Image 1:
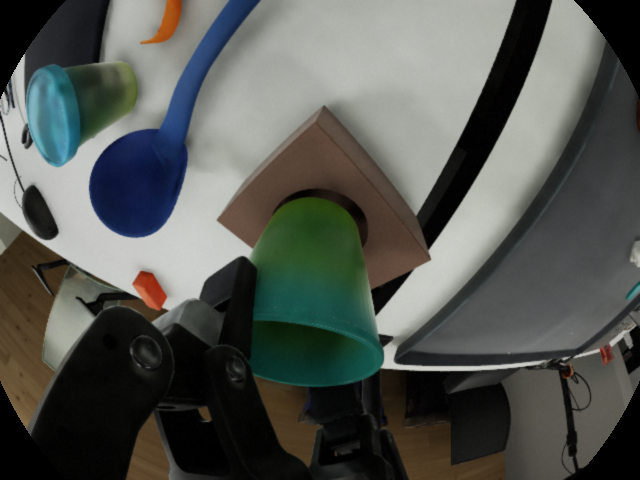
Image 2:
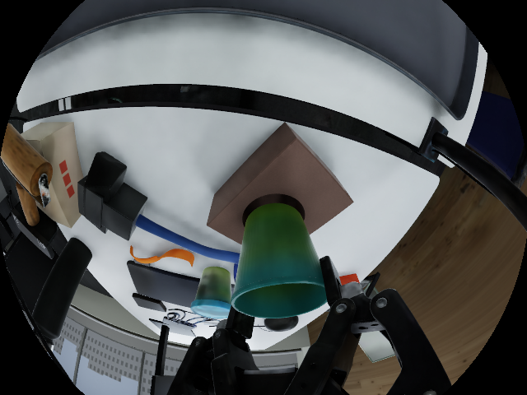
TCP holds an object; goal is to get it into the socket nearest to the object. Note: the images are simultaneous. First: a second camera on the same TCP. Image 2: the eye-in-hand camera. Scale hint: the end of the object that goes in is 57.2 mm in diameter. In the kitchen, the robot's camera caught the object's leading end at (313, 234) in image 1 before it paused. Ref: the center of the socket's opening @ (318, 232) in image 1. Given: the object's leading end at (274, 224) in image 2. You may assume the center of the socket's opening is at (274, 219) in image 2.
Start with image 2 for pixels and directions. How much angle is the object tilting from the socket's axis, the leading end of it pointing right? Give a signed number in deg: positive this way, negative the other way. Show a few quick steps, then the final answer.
Leading end at (274, 224)
50 mm back along its center line: (279, 271)
If it were straight, that would be at (280, 271)
The difference has a component of 1.4 px left
At about 1.37 px/mm, that's 1.4 / 1.37 = 1.0 mm
Its back end leans asin(1.0 / 50) = 1° that way, so its leading end points right
Final answer: 1
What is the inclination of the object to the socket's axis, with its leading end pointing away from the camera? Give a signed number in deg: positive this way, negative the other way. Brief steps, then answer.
If it were straight, the object would be seen about 45° from end-on
It's seen about 44° from end-on
Its back end leans 45 - 44 = 1° closer to the camera, so its leading end points farther from the camera
Final answer: 1
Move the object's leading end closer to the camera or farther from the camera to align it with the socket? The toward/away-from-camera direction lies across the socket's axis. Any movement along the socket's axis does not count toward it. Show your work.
Image 2: leading end at (274, 224), socket at (274, 219)
Image 1: leading end at (313, 234), socket at (318, 232)
Let g be the gap along the axis, d the offset away from image 2's camera, and s the offset to the right in image 2
s ≈ -0.5 mm
In image 2 it looks 4.2 mm out along the axis: 0.69 g + 0.72 d = 4.2
In image 1 it looks -2.9 mm across the axis (right is positive): -0.98 d + 0.2 s = -2.9
Solving: g = 3.1 mm, d = 2.9 mm
Final answer: closer
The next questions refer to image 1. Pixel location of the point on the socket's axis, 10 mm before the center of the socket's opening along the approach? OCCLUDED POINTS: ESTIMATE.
(317, 243)
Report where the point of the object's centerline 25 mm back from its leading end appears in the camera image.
(308, 265)
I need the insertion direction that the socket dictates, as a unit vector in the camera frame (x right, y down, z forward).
[0.09, -0.65, 0.75]
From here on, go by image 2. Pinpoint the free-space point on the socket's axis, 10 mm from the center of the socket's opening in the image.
(275, 227)
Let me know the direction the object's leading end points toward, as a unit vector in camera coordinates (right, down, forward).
[-0.04, -0.58, 0.81]
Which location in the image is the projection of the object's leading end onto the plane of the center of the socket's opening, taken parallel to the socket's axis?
(273, 221)
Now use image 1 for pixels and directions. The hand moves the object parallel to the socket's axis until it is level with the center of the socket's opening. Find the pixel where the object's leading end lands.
(314, 231)
